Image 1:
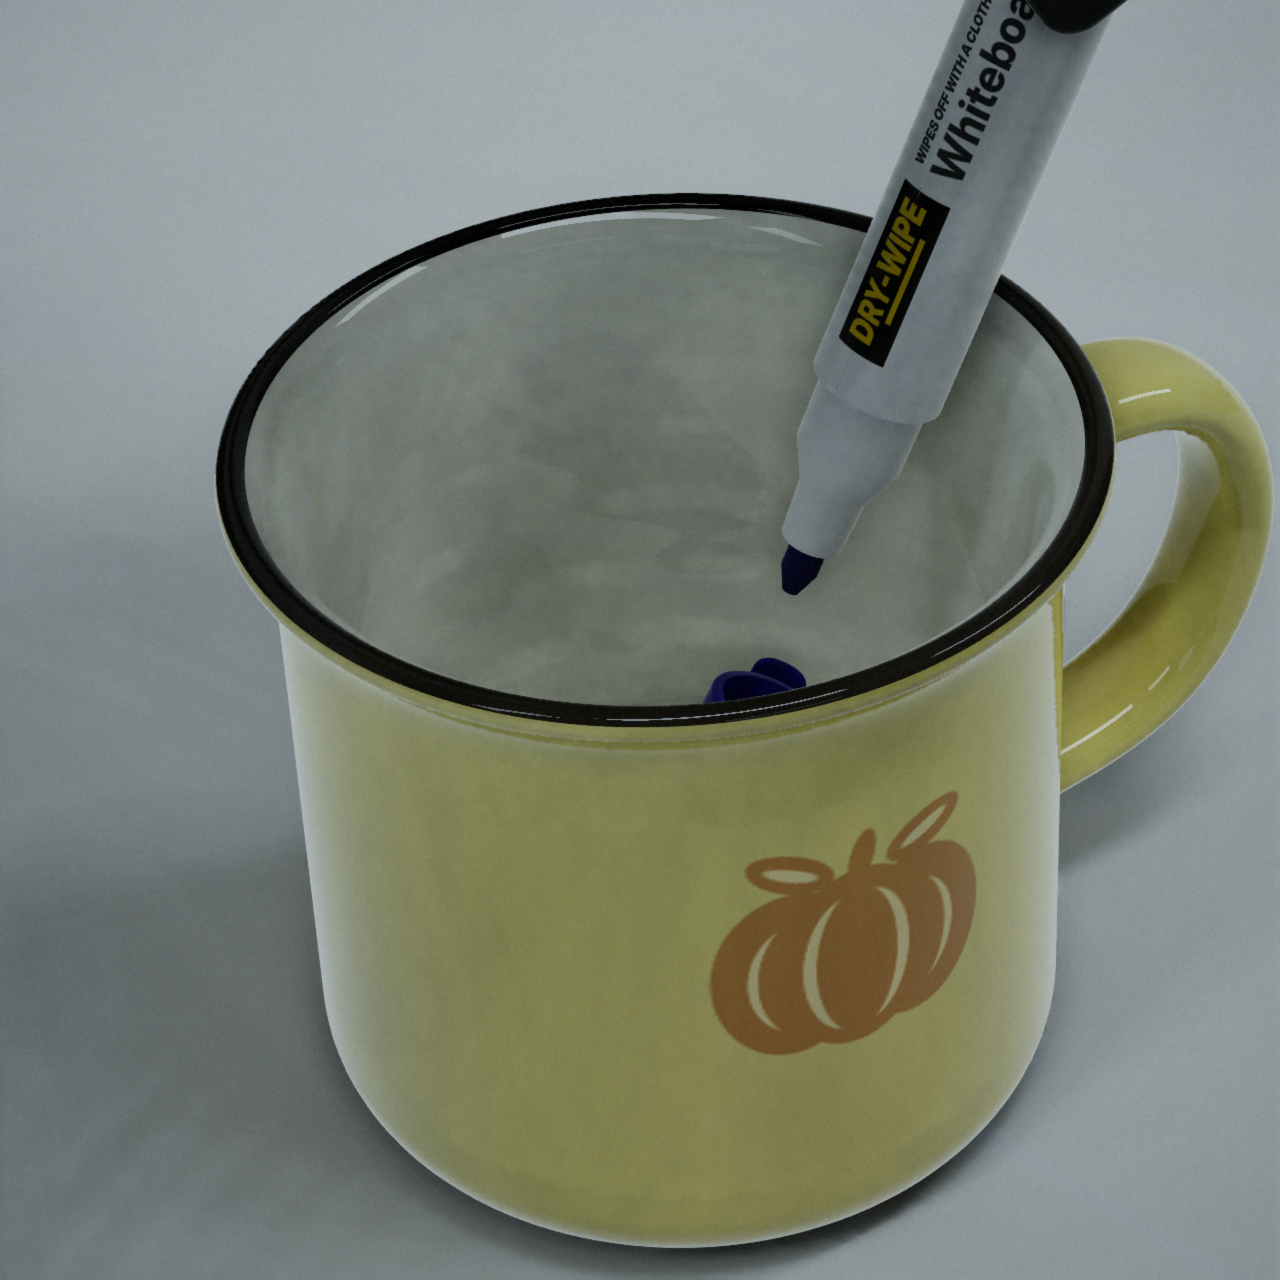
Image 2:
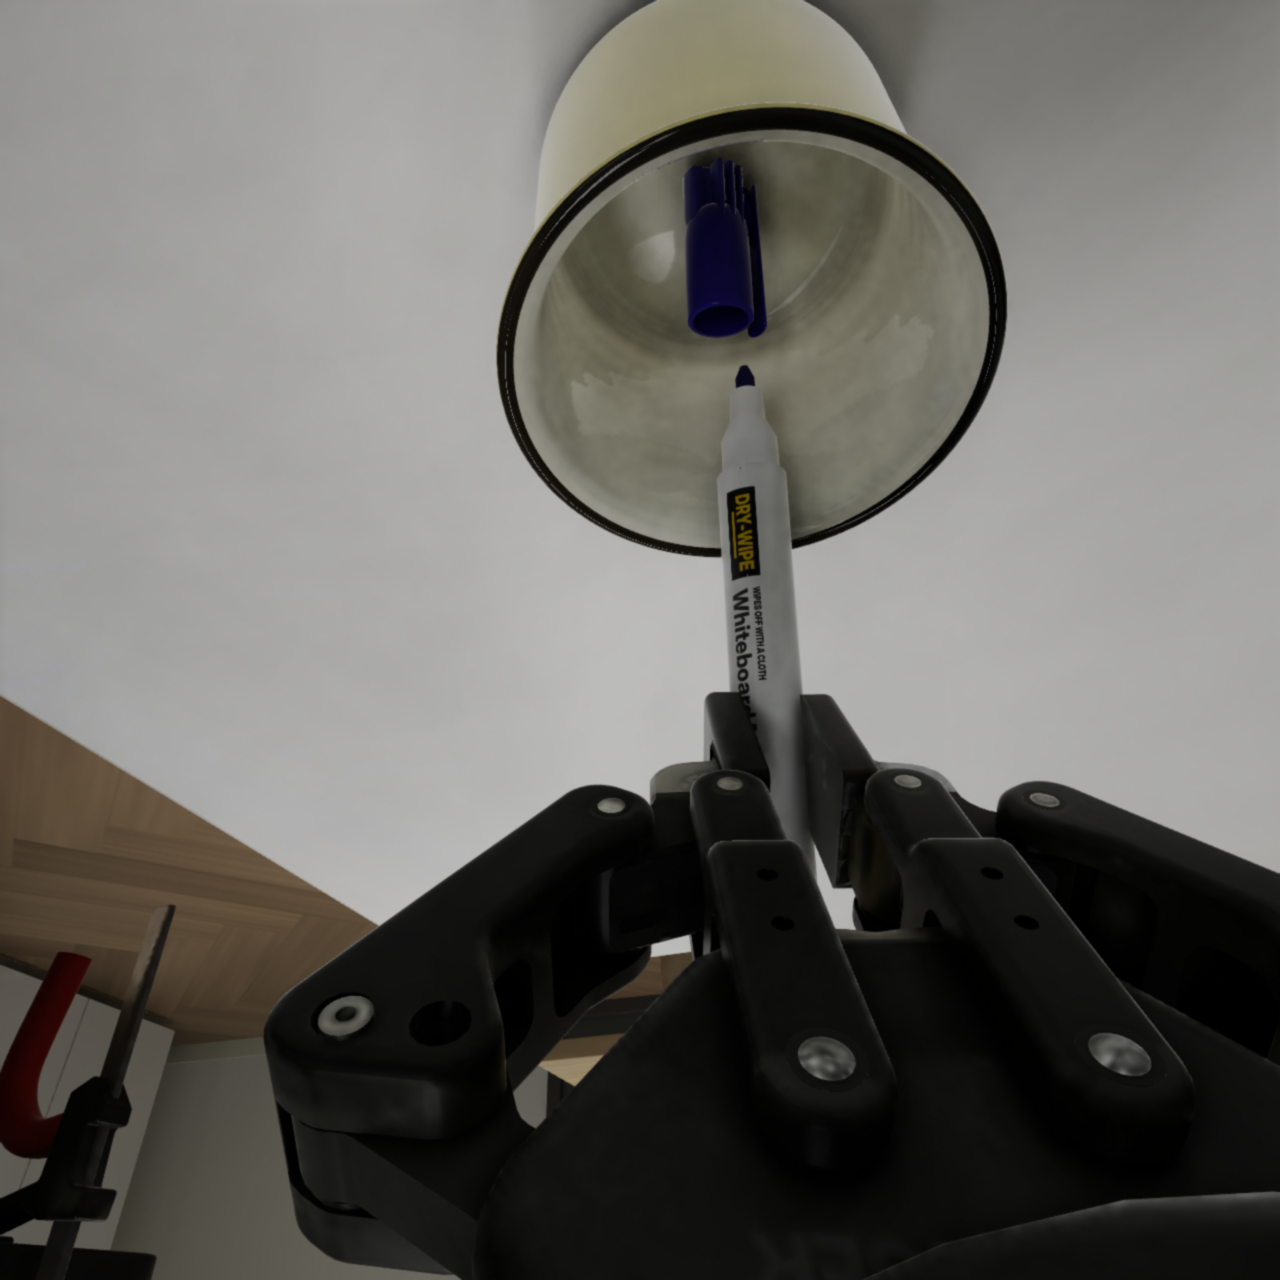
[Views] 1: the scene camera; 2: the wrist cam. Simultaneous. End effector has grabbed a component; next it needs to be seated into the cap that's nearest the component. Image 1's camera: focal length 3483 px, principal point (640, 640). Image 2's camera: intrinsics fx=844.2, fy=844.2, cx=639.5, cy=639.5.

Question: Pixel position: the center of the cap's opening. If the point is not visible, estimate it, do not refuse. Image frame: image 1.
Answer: (774, 710)
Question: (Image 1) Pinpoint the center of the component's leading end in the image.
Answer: (788, 593)
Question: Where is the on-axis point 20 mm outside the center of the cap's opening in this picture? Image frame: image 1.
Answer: (851, 572)
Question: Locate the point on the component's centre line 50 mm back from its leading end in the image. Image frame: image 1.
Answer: (948, 217)
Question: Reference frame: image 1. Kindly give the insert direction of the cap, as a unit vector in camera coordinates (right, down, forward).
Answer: [-0.42, 0.79, 0.44]
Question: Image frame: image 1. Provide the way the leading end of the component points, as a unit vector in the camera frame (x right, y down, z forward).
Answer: [-0.32, 0.80, 0.50]
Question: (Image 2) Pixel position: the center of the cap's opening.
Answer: (720, 320)
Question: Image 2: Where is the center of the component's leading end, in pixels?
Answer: (743, 365)
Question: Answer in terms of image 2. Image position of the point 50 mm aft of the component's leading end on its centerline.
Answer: (757, 569)
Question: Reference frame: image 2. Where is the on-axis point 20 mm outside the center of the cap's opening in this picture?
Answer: (724, 400)
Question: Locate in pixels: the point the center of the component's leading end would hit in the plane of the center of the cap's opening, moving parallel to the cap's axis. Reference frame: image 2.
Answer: (740, 313)
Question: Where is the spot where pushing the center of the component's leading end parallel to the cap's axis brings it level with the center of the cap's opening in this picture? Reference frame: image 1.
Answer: (739, 683)
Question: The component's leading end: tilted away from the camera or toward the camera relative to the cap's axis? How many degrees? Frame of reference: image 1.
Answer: away, 4°
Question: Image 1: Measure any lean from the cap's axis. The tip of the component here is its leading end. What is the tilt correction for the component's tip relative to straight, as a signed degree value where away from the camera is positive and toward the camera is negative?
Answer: -4°
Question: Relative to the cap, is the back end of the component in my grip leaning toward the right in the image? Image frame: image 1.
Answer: No
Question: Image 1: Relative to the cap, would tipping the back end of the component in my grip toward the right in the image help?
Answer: Yes
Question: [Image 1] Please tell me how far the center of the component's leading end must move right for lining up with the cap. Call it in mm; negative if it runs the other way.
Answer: +5.1
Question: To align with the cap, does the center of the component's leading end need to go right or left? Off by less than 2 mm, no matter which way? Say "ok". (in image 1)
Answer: right
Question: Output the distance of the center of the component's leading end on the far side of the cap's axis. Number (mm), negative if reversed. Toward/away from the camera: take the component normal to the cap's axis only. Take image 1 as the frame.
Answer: +1.8
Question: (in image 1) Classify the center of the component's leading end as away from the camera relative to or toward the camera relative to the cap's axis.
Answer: away
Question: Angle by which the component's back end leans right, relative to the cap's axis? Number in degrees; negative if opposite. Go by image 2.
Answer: 0
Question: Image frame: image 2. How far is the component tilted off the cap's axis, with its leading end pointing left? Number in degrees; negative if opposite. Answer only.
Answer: 0
